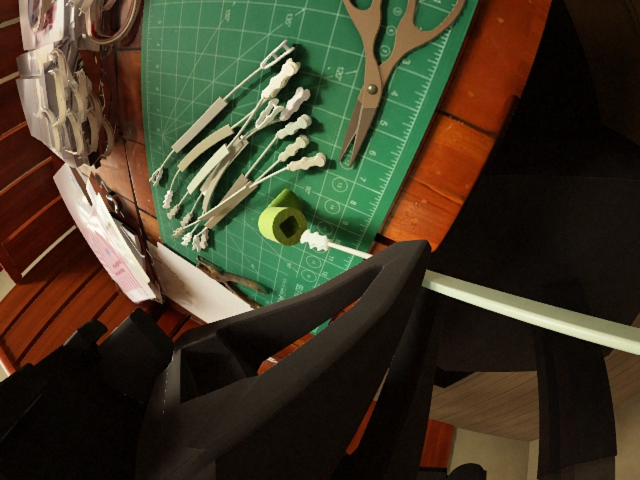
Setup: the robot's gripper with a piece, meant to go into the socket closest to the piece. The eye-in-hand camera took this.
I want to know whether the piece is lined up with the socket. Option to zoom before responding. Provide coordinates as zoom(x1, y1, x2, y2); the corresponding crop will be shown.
zoom(240, 190, 340, 290)
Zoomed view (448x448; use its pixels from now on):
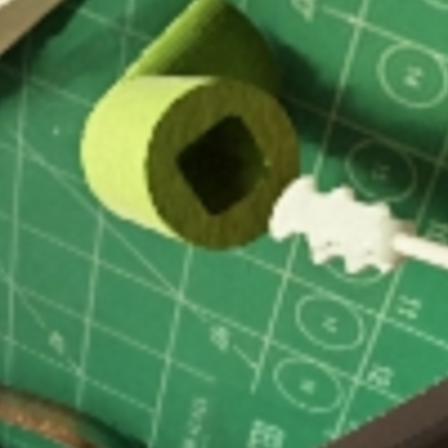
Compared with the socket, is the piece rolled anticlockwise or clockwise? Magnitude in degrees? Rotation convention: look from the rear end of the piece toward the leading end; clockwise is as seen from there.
anticlockwise, 23°
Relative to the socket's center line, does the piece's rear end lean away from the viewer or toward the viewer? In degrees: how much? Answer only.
toward, 2°
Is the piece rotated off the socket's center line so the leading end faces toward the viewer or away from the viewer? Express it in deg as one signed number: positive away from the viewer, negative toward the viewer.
2
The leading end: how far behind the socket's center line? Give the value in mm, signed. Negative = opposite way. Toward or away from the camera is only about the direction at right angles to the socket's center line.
3.8
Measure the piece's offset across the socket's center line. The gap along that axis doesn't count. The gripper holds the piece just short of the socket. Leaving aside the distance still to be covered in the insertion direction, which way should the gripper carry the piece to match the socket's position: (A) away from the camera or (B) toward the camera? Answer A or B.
B
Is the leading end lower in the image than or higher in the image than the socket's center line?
lower
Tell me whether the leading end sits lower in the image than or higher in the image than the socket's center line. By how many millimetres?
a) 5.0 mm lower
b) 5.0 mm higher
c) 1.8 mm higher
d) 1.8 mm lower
a
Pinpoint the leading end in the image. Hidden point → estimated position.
(302, 217)
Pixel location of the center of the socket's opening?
(224, 165)
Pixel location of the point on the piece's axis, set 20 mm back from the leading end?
(363, 235)
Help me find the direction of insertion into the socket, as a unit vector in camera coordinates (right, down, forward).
[-0.48, -0.13, 0.87]
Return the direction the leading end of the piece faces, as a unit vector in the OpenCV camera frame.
[-0.45, -0.12, 0.89]
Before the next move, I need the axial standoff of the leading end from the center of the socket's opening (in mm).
25.0 mm
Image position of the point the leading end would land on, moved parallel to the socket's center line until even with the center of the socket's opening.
(237, 199)
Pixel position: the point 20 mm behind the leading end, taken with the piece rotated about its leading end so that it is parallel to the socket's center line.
(367, 235)
